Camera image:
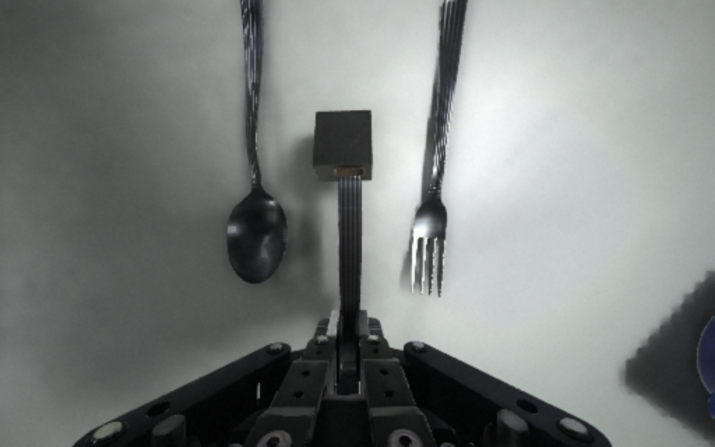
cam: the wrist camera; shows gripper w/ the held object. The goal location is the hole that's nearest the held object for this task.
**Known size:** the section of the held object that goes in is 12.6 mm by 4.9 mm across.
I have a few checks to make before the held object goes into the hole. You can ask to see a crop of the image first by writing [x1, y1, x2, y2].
[290, 130, 430, 270]
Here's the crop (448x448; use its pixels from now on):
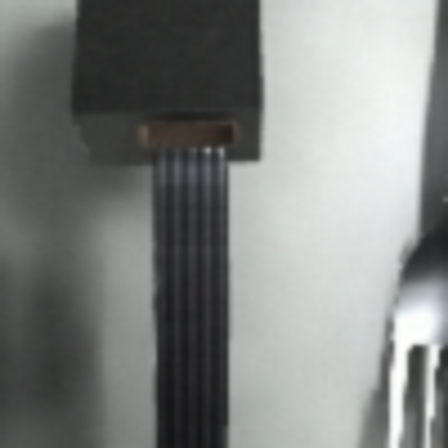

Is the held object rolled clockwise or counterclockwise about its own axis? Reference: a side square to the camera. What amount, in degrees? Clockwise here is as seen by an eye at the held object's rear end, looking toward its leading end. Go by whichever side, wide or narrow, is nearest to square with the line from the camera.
4° clockwise
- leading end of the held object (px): (190, 146)
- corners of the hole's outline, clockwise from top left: (141, 125), (233, 123), (233, 145), (147, 147)
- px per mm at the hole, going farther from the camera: 3.3

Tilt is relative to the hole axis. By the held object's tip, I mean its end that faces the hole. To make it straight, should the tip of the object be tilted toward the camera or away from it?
The tip should be tilted 35° away from the camera.

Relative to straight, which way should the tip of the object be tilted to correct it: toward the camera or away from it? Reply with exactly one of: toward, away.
away
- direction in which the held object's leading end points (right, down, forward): [0.01, -0.96, -0.27]
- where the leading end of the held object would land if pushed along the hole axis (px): (190, 135)
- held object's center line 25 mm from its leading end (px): (190, 296)
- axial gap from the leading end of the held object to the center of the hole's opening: 2.0 mm
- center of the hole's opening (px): (189, 135)
